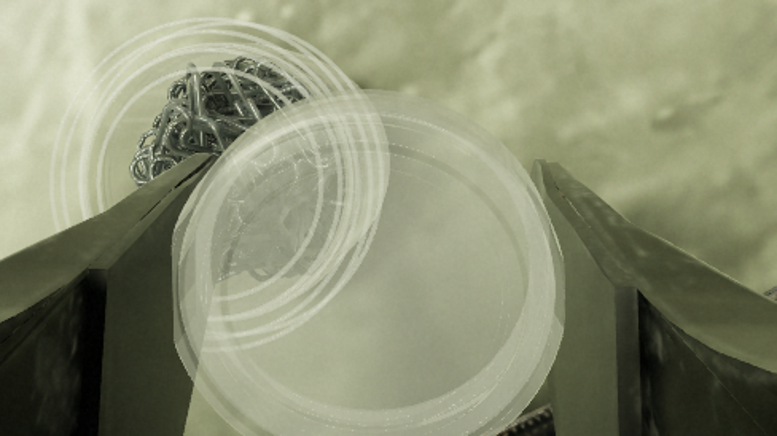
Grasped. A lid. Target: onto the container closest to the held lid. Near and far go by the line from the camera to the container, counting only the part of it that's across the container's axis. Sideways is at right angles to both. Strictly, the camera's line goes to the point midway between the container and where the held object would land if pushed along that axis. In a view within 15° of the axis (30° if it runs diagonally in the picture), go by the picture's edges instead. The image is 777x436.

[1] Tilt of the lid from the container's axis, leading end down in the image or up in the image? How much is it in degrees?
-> up, 14.0 deg
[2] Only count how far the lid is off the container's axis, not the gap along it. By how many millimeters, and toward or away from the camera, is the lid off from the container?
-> 20 mm toward the camera.
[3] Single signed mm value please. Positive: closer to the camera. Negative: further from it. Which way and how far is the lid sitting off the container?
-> 20
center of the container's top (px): (206, 184)
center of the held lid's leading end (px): (368, 267)
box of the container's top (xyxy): [76, 47, 341, 322]
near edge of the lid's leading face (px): (530, 177)
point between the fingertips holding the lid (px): (373, 151)
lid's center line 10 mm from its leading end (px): (364, 297)
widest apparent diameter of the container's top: 277 px
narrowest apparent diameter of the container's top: 263 px
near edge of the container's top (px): (323, 112)
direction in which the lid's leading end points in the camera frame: [0.04, -0.22, 0.97]
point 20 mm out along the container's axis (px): (161, 197)
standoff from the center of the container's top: 10 mm
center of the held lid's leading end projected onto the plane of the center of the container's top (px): (377, 256)
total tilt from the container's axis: 14.4 deg
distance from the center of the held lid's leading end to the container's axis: 33 mm
